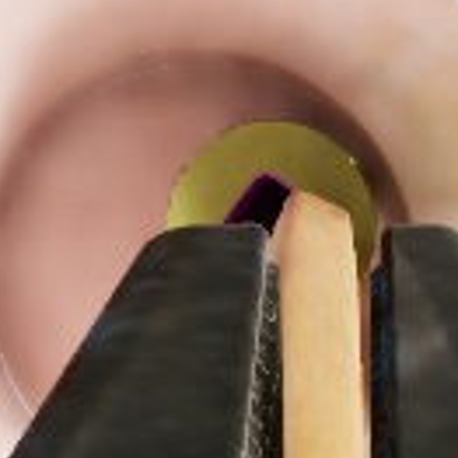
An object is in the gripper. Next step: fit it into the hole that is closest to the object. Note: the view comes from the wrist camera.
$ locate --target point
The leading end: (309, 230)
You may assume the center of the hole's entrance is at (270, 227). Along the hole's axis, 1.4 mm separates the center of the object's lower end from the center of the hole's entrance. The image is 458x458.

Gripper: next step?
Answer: Tilt the object's tail end 4 degrees toward the top of the picture, pivoting on its leading end. Turn it 14 degrees clockwise, as seen from its tail end. Move the object 4.1 mm to the left. Then slide it straight in.
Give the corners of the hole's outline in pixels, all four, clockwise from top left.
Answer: (262, 168), (328, 219), (278, 288), (212, 236)
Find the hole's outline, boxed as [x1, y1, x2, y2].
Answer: [212, 168, 328, 288]
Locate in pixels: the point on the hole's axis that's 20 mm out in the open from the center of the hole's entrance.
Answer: (267, 226)
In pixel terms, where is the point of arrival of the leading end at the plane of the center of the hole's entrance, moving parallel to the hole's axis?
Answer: (309, 230)
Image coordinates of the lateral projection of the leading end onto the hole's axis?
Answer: (270, 227)
